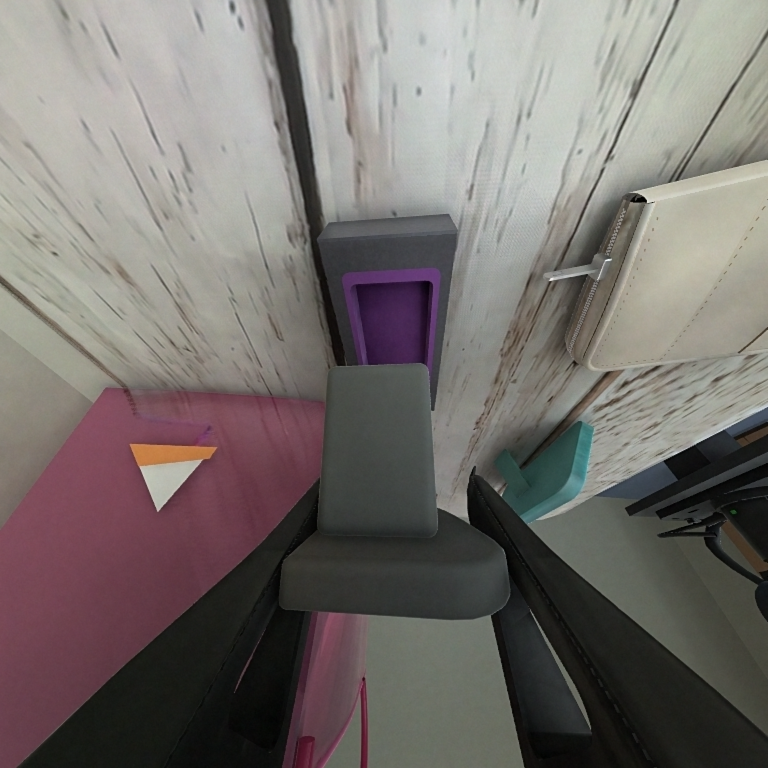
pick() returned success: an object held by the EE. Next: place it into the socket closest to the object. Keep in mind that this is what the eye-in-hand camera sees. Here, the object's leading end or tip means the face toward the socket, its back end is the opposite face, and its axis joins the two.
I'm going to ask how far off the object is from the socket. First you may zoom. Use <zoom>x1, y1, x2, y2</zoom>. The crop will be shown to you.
<zoom>160, 160, 620, 620</zoom>
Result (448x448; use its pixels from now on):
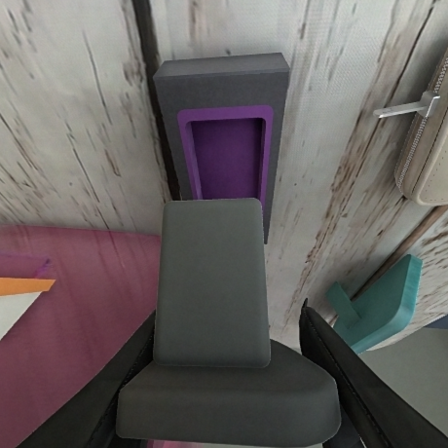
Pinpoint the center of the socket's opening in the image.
x=228, y=182
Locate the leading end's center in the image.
x=219, y=223
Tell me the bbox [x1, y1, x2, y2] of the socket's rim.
[184, 117, 266, 224]
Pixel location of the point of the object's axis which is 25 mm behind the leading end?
x=220, y=276
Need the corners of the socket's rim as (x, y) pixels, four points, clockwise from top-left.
x=184, y=121, x=266, y=117, x=258, y=224, x=202, y=224
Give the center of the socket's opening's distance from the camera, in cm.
13.9 cm
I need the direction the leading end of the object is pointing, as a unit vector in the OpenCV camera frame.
[0.00, -0.96, 0.29]
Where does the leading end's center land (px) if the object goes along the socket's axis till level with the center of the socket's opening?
x=222, y=182
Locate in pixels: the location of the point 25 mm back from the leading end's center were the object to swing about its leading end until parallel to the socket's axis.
x=217, y=268
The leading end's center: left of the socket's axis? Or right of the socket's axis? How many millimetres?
3.5 mm left
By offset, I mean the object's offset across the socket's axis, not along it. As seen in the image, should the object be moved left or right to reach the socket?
Right
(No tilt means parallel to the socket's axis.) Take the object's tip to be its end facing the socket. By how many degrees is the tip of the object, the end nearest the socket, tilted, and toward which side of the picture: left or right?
2.8° to the left
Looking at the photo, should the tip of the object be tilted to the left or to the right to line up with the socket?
To the right.
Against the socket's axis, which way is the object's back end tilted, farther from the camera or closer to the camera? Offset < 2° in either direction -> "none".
farther
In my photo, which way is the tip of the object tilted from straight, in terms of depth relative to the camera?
Toward the camera
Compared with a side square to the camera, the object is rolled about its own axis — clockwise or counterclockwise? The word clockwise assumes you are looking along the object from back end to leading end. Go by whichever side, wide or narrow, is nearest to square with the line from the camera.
counterclockwise
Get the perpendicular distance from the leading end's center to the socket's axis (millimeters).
3.5
